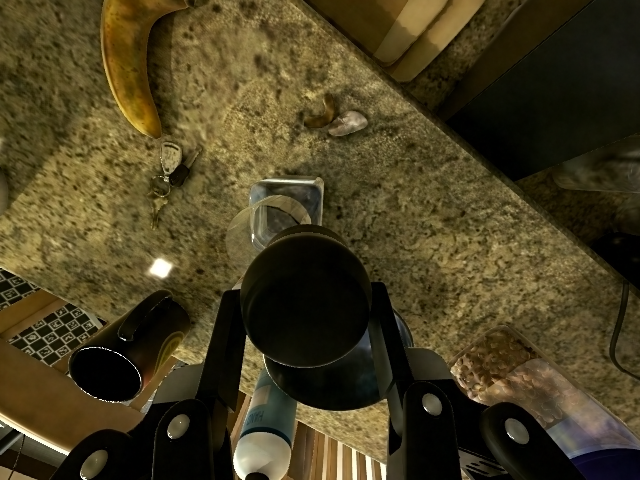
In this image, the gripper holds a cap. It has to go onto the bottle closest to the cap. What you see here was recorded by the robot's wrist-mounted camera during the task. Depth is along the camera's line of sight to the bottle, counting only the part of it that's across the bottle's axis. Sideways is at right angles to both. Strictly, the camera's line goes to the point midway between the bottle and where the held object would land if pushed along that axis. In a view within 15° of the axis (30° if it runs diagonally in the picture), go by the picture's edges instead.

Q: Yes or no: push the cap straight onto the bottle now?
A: No. Tilt the cap's rear end 4 degrees left, pivoting on its leading end. Shift the cap 24.5 mm left. Then guide it straight on.

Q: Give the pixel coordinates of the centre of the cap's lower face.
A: [307, 268]

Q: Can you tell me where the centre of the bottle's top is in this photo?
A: [265, 246]

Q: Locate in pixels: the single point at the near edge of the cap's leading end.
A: [326, 227]

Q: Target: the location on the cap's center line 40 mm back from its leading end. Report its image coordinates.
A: [306, 317]

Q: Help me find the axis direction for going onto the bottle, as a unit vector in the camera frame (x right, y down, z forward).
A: [0.03, -0.31, 0.95]

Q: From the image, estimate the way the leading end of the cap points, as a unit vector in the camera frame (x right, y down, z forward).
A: [-0.05, -0.32, 0.95]

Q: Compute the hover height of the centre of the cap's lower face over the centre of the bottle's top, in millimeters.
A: 5.7 mm

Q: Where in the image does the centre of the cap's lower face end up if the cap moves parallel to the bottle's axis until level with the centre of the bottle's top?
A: [308, 263]
